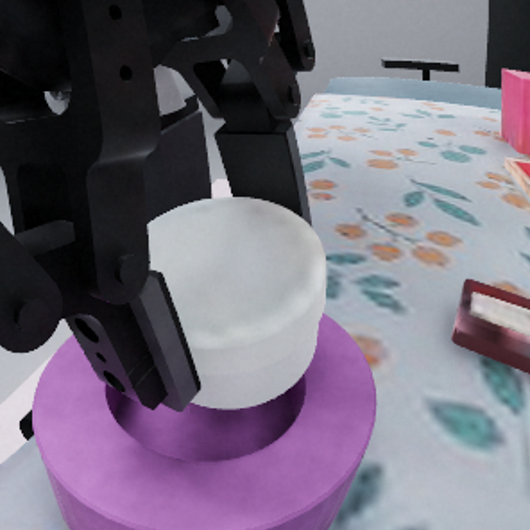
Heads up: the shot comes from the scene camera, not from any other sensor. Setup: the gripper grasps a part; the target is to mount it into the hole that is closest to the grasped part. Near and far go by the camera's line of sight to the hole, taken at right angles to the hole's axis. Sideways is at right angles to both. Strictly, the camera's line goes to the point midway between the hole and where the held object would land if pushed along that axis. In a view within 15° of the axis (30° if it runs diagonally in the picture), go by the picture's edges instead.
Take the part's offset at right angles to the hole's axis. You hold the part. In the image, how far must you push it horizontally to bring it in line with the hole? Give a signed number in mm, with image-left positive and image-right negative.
+7 mm
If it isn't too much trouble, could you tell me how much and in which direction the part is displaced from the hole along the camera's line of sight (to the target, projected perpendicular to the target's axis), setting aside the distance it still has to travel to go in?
10 mm away from the camera
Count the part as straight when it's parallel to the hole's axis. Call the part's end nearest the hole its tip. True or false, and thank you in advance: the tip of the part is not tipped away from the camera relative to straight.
False
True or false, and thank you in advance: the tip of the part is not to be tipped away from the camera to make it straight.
True
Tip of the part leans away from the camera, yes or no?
Yes
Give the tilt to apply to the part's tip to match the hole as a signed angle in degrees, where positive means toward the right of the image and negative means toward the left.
-7°
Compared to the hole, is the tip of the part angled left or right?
Right.
